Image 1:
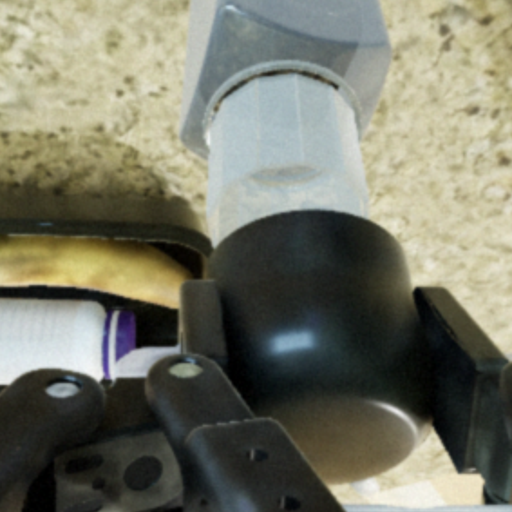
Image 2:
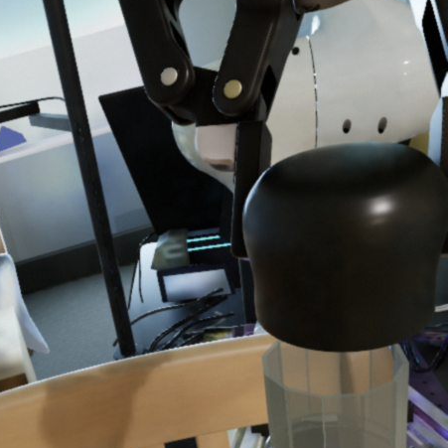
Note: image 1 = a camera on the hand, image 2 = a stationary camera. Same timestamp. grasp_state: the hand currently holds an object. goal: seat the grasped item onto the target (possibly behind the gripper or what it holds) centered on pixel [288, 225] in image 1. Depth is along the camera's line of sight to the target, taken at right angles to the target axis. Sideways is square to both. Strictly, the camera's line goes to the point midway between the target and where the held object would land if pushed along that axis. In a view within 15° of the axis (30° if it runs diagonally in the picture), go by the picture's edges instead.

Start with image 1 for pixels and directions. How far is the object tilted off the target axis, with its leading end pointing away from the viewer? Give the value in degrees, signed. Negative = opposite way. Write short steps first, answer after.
Leading end at (304, 278)
30 mm back along its center line: (315, 395)
If it were straight, that would be at (313, 389)
The difference has a component of 6.6 px away from the viewer
At about 2.87 px/mm, that's 6.6 / 2.87 = 2.3 mm
Its rear end leans asin(2.3 / 30) = 4° that way, so its leading end points toward the viewer
So: -4
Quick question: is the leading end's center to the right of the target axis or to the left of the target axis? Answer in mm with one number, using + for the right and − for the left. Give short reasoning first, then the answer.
Leading end at (304, 278), target at (288, 225)
Gap along the axis ≈ 18.2 mm
Pushed straight on, it lands at (300, 223)
Its miss has a component of 11.7 px to the right
Scale that way ≈ 4.09 px/mm
Offset = 11.7 / 4.09 = 2.9 mm
So: 2.9
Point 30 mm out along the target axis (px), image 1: (295, 320)
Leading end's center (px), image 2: (339, 305)
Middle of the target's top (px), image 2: (331, 359)
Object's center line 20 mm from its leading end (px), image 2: (339, 242)
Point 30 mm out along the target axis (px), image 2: (327, 269)
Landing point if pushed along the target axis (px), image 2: (341, 358)
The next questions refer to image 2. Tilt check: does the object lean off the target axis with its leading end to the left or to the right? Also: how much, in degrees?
1° left
